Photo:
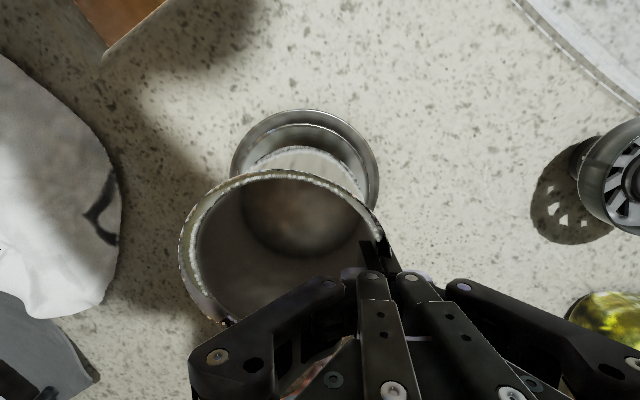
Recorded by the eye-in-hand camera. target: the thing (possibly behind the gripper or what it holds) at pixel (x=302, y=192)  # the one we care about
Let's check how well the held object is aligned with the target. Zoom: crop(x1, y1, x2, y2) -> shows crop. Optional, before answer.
crop(150, 70, 380, 300)
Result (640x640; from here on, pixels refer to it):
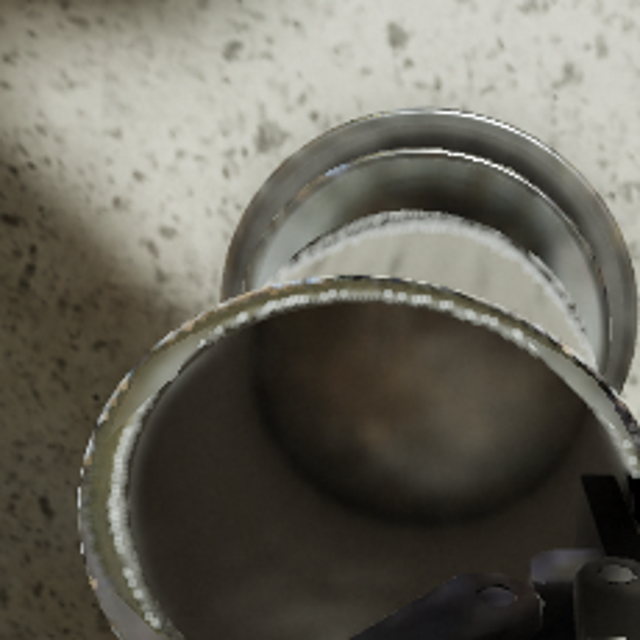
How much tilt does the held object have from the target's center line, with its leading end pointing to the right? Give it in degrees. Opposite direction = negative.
1
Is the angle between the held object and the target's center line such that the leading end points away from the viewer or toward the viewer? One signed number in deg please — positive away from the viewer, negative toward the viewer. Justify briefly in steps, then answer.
Leading end at (420, 377)
50 mm back along its center line: (396, 473)
If it were straight, that would be at (403, 461)
The difference has a component of 14.0 px away from the viewer
At about 4.34 px/mm, that's 14.0 / 4.34 = 3.2 mm
Its back end leans asin(3.2 / 50) = 4° that way, so its leading end points toward the viewer
So: -4
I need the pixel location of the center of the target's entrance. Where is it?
(424, 339)
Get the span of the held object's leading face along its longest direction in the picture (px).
337 px
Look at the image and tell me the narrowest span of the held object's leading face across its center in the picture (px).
305 px
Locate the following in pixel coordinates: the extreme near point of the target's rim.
(461, 161)
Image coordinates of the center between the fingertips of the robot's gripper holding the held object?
(616, 521)
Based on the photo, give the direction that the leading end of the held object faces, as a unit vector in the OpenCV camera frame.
[0.04, -0.38, 0.92]
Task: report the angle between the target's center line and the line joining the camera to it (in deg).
18°
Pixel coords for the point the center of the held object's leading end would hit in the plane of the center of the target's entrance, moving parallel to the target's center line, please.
(427, 338)
